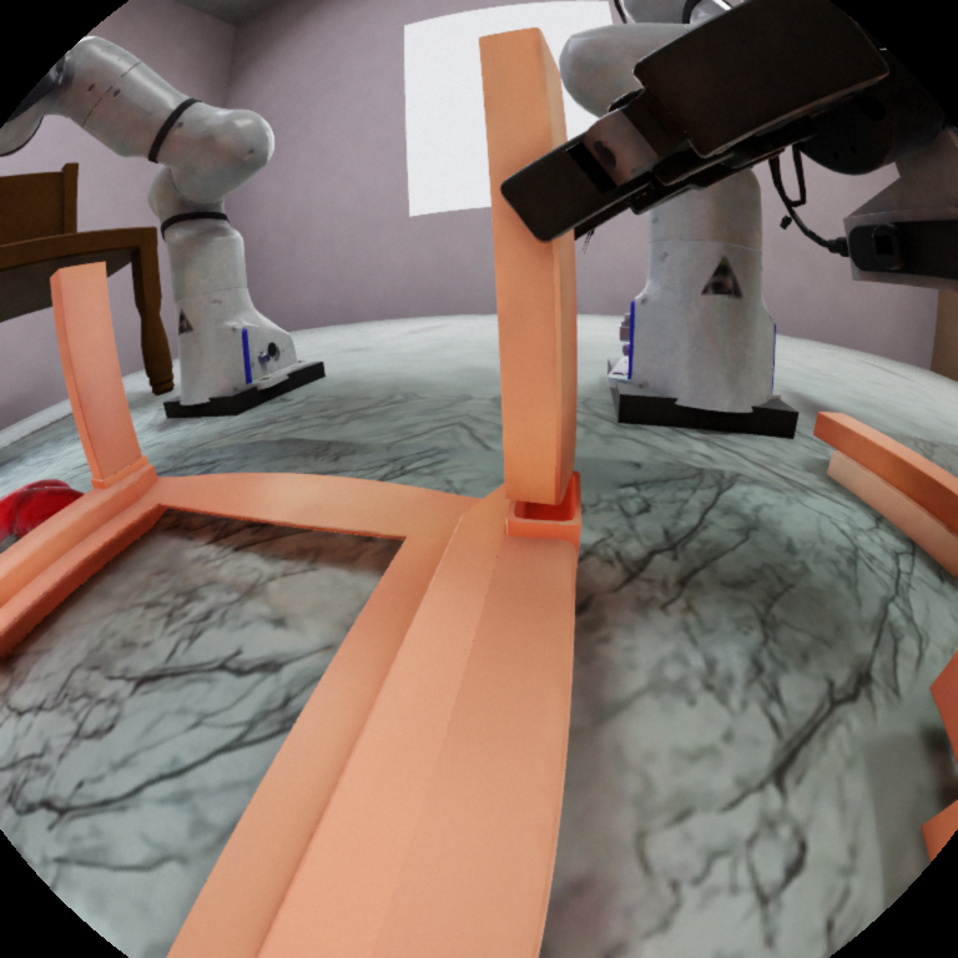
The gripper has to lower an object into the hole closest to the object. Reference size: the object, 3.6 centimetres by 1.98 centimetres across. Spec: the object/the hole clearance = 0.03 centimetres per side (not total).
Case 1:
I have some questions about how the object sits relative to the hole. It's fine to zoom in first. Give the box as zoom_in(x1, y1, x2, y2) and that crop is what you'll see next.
zoom_in(380, 180, 820, 620)
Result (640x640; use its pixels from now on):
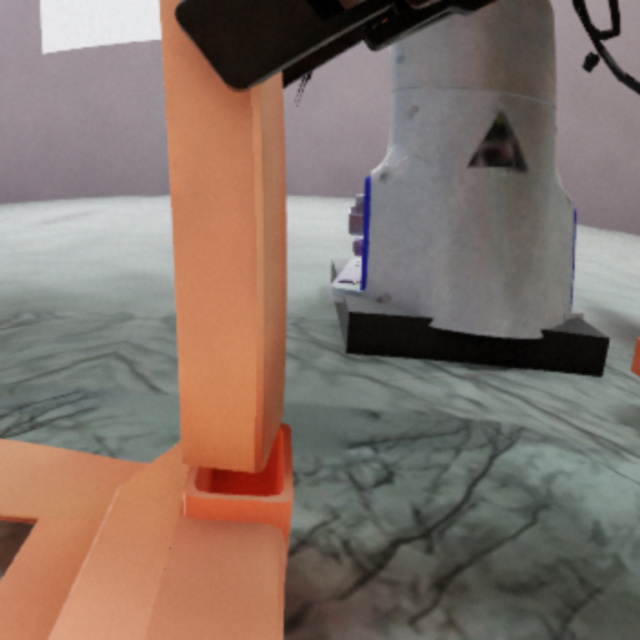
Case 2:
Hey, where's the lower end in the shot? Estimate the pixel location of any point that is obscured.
(236, 435)
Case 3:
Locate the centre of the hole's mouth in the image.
(242, 455)
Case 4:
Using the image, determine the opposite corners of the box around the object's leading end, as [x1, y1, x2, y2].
[179, 405, 284, 473]
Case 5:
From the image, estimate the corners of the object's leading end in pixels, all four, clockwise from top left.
(216, 405), (284, 412), (262, 473), (179, 464)
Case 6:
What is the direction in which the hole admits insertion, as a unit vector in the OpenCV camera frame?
[0.04, 0.90, 0.43]
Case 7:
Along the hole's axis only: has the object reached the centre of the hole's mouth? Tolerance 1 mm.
Yes
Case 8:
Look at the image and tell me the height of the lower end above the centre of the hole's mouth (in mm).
0
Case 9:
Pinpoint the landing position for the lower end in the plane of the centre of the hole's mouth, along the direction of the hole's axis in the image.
(236, 436)
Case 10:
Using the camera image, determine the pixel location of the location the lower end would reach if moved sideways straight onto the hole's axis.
(242, 454)
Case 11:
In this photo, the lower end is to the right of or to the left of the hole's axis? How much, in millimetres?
2 mm left
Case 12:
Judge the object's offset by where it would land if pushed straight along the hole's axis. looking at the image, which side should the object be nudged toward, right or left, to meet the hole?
right
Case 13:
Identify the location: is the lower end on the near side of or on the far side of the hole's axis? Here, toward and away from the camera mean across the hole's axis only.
Far side
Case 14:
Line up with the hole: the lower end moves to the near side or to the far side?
Near side
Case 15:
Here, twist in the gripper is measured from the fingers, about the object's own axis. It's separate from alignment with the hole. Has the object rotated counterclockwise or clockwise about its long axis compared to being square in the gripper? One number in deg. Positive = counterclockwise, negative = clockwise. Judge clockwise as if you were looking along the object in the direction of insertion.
-9
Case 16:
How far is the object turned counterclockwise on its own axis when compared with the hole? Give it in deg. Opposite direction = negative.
-9
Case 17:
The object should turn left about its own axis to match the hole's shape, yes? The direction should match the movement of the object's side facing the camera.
No
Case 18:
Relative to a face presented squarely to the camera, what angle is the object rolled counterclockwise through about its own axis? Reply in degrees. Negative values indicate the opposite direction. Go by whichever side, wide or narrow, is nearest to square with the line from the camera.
-12
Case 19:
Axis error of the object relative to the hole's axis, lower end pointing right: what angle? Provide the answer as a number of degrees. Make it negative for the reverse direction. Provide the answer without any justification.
1
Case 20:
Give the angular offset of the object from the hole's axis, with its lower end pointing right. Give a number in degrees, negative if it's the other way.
1
